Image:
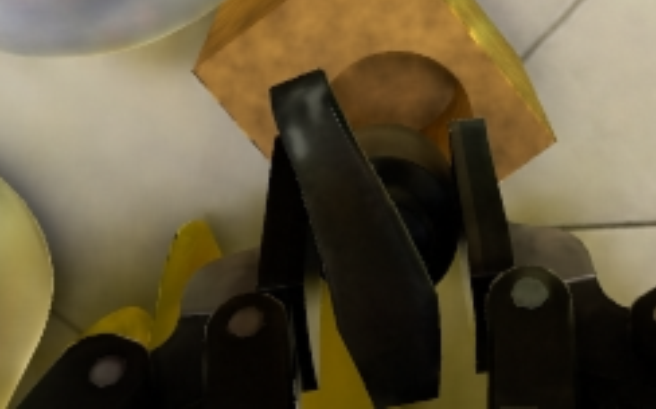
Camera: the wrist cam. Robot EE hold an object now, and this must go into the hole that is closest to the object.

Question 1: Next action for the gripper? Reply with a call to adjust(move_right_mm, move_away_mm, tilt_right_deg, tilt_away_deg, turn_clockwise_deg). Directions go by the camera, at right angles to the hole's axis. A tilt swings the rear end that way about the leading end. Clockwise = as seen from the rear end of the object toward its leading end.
adjust(3.0, -5.7, 0, 9, 0)
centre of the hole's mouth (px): [394, 126]
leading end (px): [384, 192]
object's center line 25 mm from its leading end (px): [386, 242]
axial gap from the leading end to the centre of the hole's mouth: 17 mm
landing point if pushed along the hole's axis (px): [382, 153]
